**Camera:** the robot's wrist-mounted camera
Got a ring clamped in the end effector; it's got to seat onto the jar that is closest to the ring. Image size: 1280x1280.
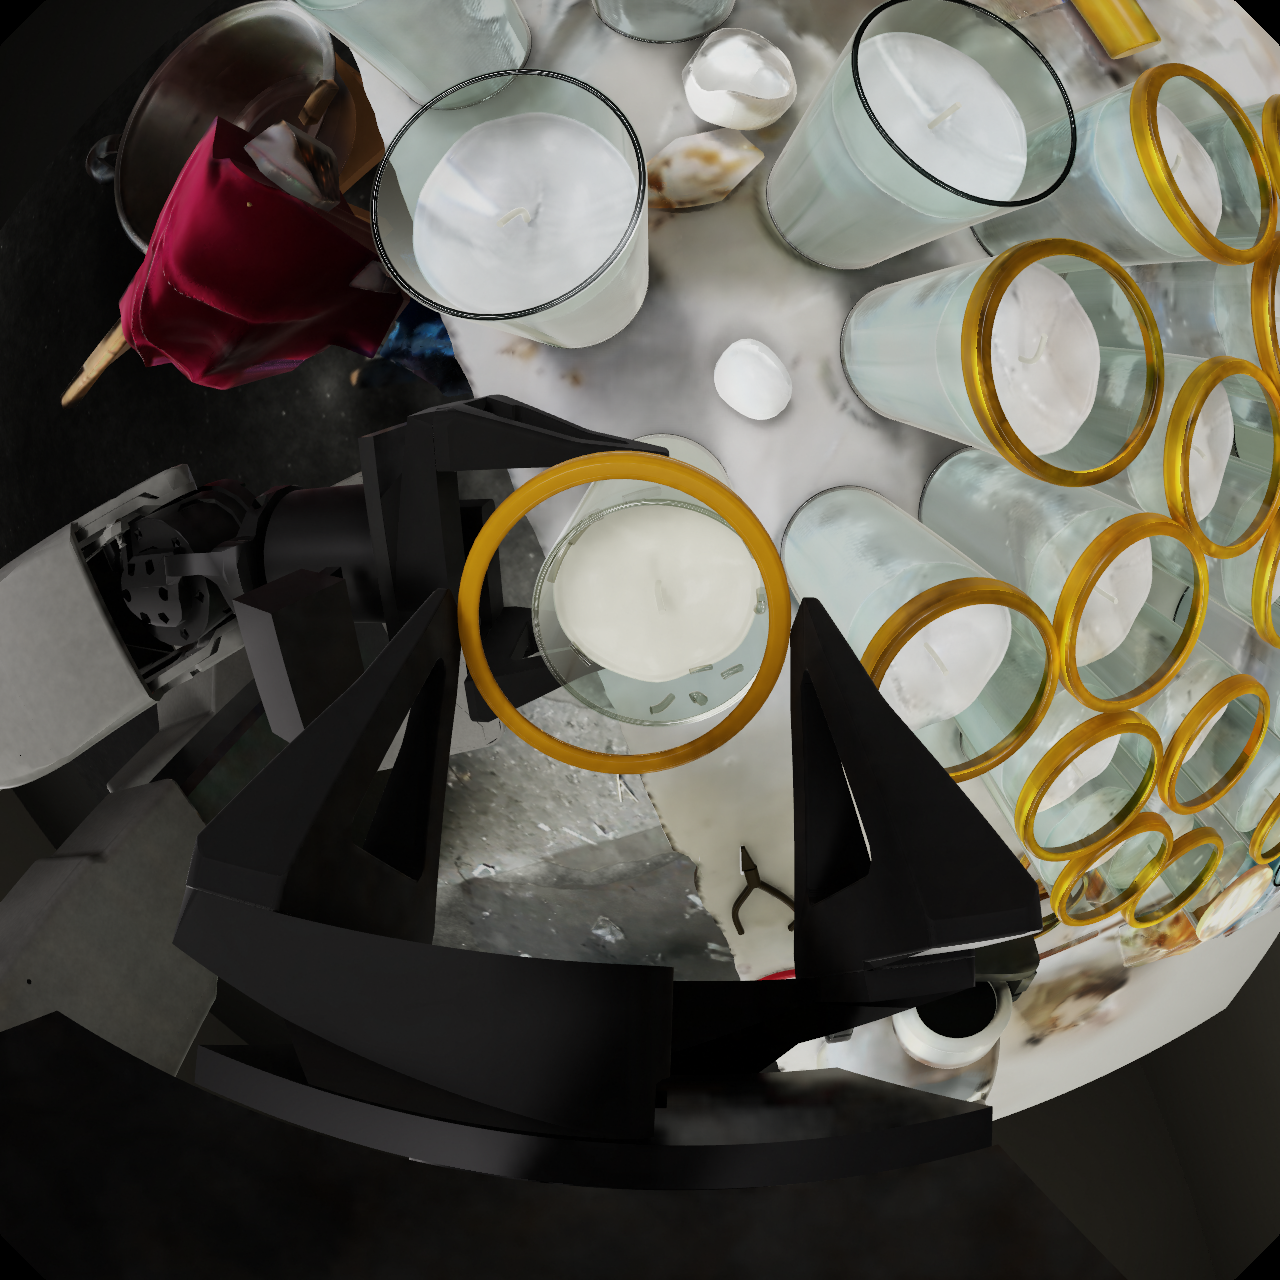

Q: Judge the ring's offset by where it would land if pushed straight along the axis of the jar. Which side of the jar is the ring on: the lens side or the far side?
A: the lens side

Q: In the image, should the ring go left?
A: No

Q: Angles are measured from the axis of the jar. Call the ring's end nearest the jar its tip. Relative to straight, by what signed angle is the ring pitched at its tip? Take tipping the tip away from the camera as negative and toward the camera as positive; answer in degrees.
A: -7°
